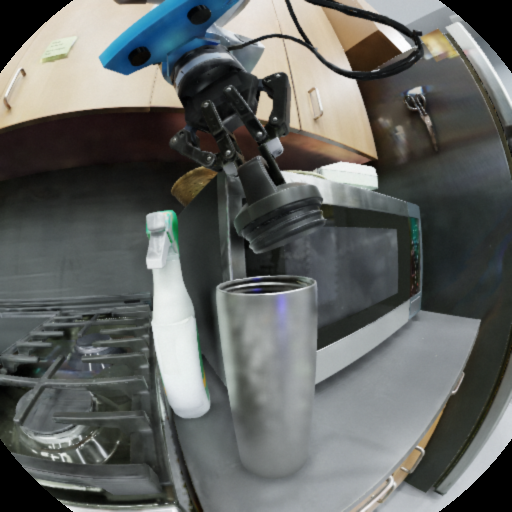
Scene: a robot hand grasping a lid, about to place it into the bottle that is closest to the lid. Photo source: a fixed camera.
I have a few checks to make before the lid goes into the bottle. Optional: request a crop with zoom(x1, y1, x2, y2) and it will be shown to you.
zoom(180, 130, 390, 340)
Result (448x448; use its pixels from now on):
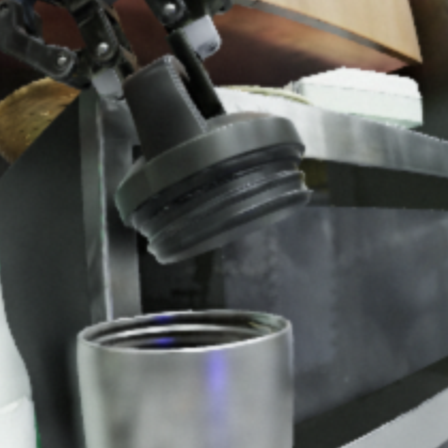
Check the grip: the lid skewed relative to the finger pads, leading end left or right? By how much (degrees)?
1 deg left
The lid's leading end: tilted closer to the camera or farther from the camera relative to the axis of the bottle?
Closer
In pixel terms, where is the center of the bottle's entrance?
[184, 327]
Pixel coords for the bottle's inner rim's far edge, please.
[189, 312]
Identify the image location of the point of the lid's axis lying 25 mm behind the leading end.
[210, 174]
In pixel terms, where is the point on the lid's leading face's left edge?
[160, 266]
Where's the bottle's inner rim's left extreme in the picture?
[85, 330]
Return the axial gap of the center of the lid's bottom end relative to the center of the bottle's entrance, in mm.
31.0
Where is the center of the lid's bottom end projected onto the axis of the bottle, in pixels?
[178, 237]
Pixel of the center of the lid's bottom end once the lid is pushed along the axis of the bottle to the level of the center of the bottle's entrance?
[240, 316]
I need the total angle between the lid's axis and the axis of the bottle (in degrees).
19
